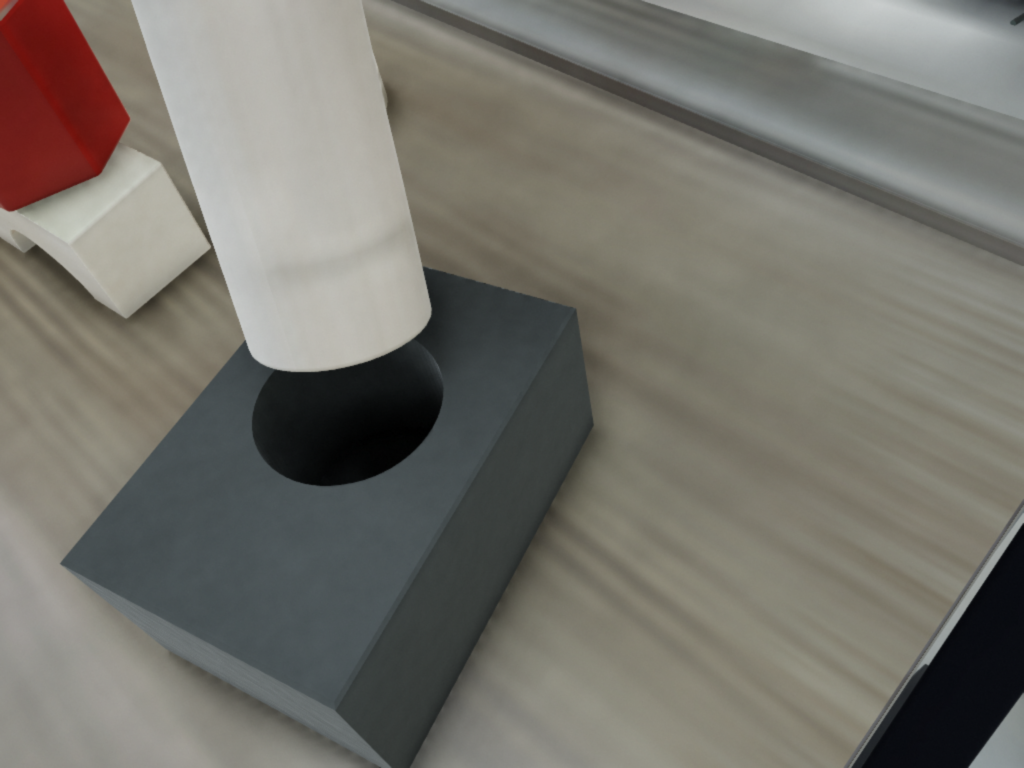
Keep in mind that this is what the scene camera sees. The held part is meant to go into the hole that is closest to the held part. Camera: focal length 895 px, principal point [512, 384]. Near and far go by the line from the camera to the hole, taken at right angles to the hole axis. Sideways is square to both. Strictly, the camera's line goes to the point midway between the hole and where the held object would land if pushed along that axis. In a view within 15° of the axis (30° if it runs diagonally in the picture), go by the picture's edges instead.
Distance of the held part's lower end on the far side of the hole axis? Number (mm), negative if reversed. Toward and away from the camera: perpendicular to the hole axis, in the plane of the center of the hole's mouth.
7.4
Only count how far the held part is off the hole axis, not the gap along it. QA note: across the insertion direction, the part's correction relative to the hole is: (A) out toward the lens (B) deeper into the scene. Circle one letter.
A
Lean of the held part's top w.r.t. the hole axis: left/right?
right
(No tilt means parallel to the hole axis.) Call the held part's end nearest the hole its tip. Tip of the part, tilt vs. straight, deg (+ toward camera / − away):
21°
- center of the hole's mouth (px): [347, 401]
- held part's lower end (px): [342, 329]
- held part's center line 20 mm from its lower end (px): [309, 211]
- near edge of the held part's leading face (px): [367, 363]
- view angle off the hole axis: 41°
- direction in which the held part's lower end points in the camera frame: [0.15, 0.86, 0.48]
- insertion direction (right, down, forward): [0.16, 0.60, 0.78]
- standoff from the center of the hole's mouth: 7.9 mm
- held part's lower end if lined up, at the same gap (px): [331, 372]
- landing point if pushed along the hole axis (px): [356, 360]
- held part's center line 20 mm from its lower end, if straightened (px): [299, 239]
